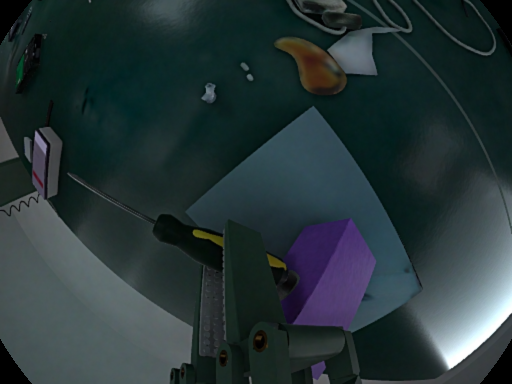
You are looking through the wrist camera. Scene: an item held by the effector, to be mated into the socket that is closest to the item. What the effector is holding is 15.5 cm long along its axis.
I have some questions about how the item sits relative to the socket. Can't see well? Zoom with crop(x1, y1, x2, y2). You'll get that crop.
crop(170, 140, 360, 330)
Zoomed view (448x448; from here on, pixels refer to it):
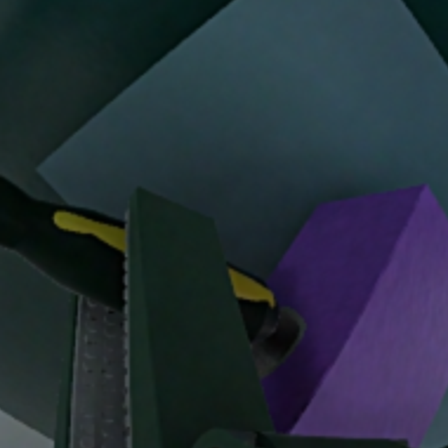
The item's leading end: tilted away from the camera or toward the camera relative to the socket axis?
Away
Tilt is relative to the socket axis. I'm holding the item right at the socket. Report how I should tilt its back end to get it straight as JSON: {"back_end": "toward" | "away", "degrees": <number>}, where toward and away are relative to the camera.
{"back_end": "away", "degrees": 9}
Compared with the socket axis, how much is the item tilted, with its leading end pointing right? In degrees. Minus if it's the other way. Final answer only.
22
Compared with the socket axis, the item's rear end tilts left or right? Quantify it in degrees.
Left, 22°
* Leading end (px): [268, 319]
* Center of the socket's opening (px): [261, 344]
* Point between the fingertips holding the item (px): [140, 260]
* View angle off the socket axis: 56°
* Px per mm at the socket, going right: 3.1
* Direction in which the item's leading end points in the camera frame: [0.81, 0.46, 0.36]
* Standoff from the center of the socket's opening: 8 mm
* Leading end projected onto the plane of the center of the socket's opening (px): [282, 333]
